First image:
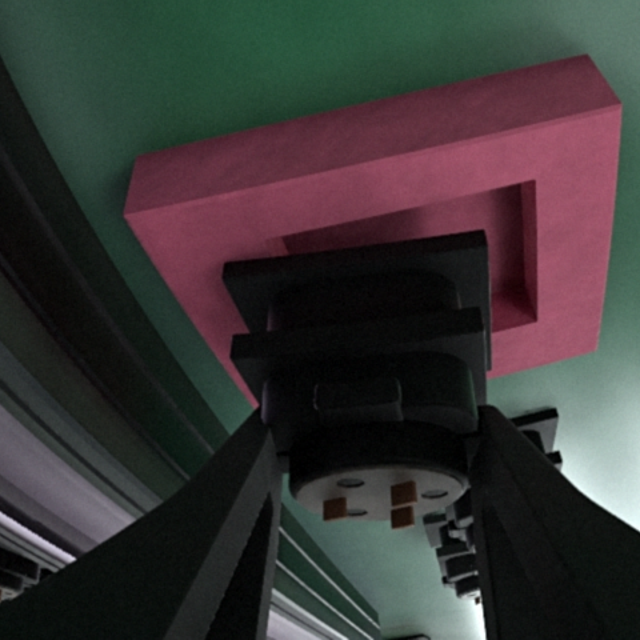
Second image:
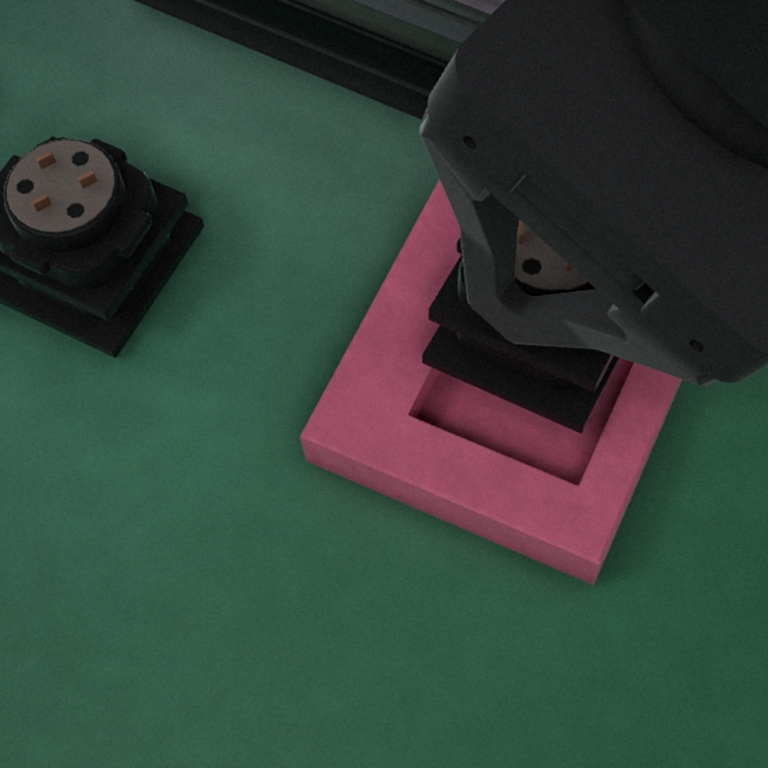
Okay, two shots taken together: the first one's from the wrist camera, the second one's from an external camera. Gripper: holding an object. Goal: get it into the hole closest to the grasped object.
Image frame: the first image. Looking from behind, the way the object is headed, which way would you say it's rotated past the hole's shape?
Clockwise.
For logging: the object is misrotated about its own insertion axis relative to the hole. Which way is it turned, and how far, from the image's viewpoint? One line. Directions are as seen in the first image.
clockwise 2 degrees
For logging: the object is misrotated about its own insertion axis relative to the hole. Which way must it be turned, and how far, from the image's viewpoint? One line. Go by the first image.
counterclockwise 2 degrees
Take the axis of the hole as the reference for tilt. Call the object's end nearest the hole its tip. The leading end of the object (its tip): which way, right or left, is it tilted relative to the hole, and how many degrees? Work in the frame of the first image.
Right, 4°
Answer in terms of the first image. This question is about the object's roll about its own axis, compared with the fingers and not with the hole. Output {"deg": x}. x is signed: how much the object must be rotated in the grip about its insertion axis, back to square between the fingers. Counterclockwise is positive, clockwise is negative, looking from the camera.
{"deg": -9}
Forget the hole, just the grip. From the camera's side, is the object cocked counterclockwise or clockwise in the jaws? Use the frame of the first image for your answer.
counterclockwise
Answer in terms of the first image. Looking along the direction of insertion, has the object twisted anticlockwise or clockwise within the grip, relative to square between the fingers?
anticlockwise
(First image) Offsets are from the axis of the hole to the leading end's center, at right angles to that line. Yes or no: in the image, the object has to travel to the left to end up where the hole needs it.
No
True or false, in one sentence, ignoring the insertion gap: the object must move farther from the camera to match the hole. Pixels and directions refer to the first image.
False, it must not move farther from the camera.
